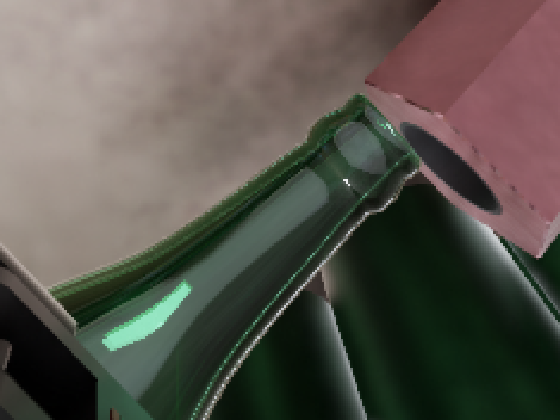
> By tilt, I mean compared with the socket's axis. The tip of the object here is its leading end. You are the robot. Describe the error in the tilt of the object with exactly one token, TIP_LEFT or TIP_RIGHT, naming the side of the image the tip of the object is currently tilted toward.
TIP_RIGHT
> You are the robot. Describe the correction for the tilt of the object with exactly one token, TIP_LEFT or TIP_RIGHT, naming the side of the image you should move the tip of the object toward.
TIP_LEFT
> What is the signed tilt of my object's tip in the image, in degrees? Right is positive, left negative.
6°
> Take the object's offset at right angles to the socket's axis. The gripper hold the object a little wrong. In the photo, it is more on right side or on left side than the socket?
Left side
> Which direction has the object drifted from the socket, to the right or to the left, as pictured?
It has drifted to the left.
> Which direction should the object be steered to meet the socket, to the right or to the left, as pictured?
It should be steered to the right.
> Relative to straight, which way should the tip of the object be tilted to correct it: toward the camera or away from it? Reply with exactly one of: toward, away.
away
